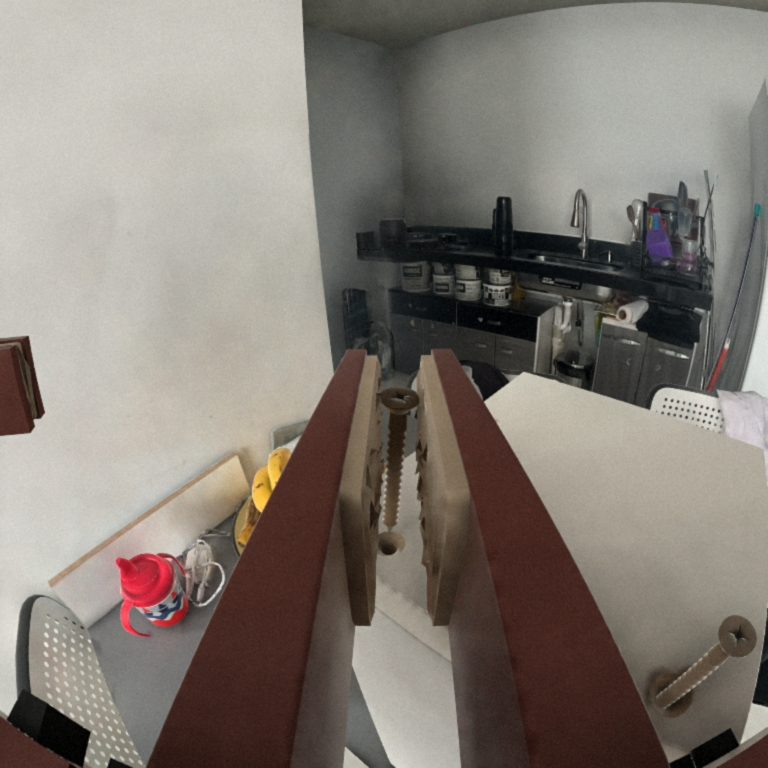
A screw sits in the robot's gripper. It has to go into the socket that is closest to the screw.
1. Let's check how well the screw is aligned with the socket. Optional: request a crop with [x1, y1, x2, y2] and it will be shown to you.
[290, 420, 460, 590]
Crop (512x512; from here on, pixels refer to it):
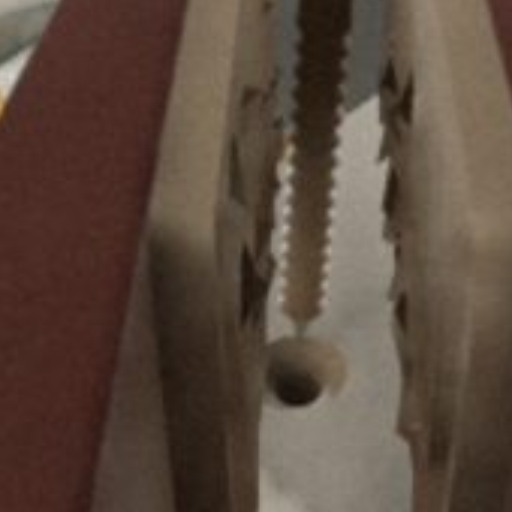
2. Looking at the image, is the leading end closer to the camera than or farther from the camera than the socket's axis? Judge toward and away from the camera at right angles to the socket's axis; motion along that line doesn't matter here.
farther
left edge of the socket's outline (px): (253, 375)
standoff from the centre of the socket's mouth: 0.12 cm
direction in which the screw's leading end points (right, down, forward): [-0.04, 0.88, 0.46]
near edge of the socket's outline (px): (299, 404)
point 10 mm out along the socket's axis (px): (288, 281)
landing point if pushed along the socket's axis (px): (299, 354)
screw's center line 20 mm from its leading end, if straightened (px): (281, 143)
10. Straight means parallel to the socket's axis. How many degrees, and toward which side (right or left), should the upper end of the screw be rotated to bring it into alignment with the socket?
6° to the left
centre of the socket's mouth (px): (296, 372)
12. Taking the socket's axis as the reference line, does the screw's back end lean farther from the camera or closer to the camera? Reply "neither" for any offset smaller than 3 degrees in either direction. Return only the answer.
neither
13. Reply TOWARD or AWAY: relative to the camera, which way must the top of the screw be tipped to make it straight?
AWAY
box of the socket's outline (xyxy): [254, 341, 339, 404]
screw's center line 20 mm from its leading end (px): (314, 148)
